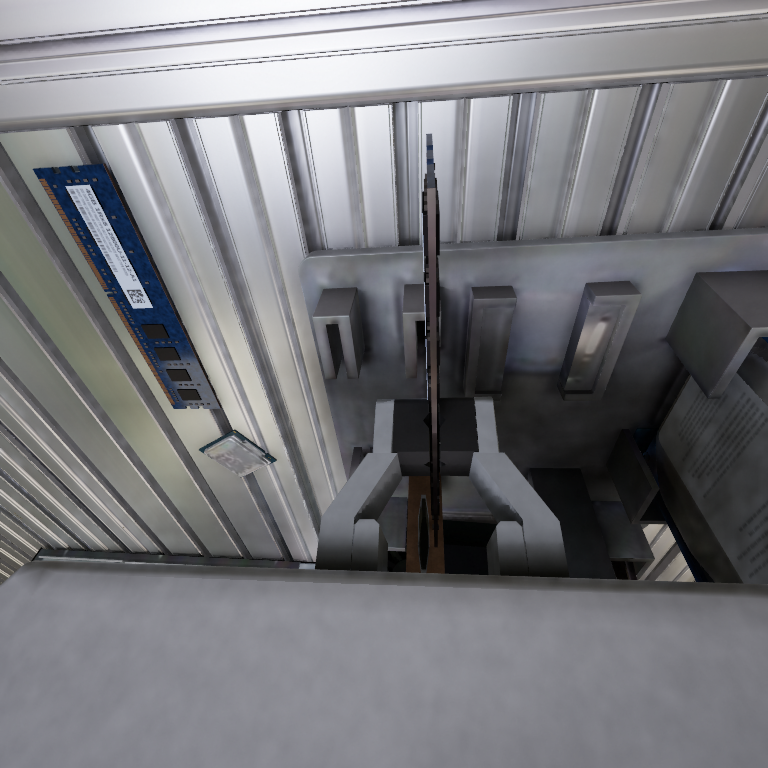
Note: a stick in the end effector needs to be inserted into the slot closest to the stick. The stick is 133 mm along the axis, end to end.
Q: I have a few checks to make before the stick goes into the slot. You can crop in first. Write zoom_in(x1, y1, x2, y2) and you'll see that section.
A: zoom_in(210, 190, 600, 580)
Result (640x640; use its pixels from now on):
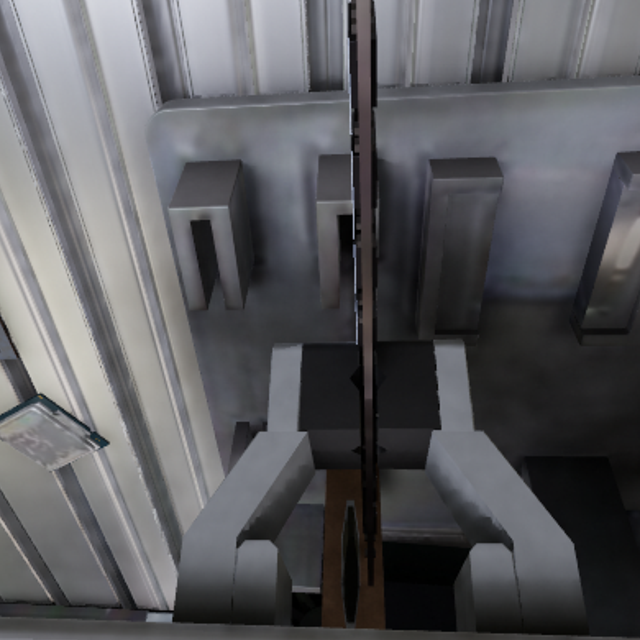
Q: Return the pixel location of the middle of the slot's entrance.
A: [350, 560]
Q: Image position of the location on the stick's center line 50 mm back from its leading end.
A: [367, 405]
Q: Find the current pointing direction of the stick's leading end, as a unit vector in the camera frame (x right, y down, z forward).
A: [0.09, 0.70, 0.71]
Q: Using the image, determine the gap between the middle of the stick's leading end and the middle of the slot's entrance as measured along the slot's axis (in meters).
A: 0.0047 m
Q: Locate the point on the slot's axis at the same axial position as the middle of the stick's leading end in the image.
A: [350, 550]
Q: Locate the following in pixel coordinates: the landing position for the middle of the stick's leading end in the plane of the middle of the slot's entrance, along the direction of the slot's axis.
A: [369, 537]
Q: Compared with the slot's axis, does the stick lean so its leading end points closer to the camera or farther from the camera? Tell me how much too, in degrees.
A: Farther, 3°
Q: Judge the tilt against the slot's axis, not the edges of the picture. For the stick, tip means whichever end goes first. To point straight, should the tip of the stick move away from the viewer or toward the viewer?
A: toward
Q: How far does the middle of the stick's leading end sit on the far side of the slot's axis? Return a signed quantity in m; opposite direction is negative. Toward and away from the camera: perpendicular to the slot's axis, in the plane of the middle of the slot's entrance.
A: 0.0065
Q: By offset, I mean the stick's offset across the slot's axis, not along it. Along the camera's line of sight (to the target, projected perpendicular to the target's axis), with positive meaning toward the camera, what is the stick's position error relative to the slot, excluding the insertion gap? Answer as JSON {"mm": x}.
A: {"mm": -6.5}
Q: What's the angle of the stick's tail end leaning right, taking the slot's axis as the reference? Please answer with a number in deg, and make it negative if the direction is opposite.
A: -1
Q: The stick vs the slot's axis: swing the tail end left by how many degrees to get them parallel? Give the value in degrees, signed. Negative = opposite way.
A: -1
